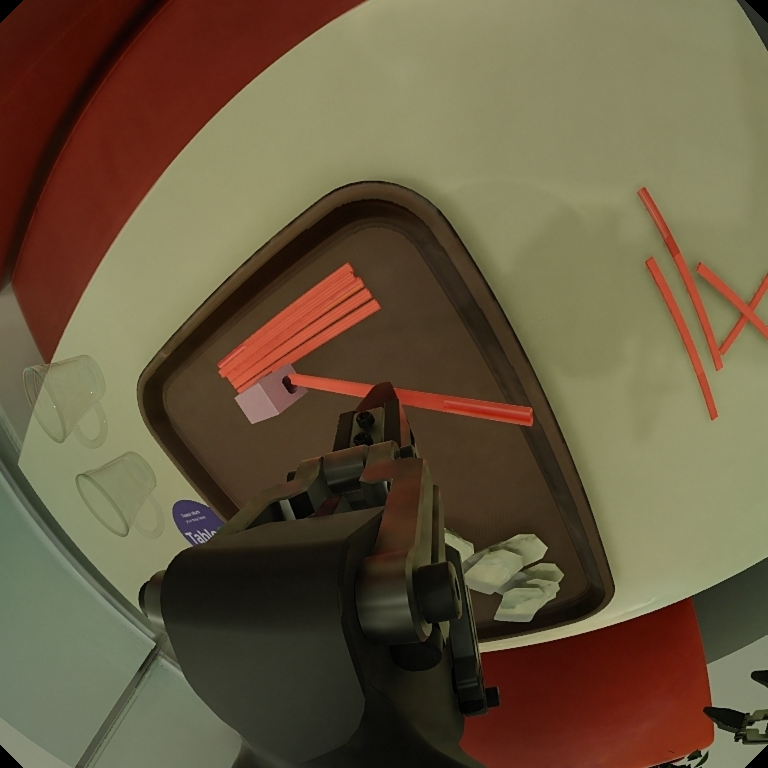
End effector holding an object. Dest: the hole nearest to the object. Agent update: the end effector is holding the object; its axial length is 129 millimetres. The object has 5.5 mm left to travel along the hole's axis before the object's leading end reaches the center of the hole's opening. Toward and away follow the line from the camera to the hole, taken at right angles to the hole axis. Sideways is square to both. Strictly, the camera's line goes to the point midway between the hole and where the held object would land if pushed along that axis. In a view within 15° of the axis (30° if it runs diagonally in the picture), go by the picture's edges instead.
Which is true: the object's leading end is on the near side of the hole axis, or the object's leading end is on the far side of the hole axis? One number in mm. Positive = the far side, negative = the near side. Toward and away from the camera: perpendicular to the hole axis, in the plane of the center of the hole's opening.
0

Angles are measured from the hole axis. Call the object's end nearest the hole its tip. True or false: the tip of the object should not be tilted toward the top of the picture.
True

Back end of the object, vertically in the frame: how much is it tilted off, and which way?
19°, down
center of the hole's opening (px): (289, 384)
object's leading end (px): (291, 378)
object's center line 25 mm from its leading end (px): (320, 383)
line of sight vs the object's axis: 34°
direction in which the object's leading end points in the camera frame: [-0.74, -0.10, 0.66]
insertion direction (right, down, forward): [-0.65, 0.21, 0.73]
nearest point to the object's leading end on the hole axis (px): (294, 382)
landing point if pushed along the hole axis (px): (287, 381)
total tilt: 19°
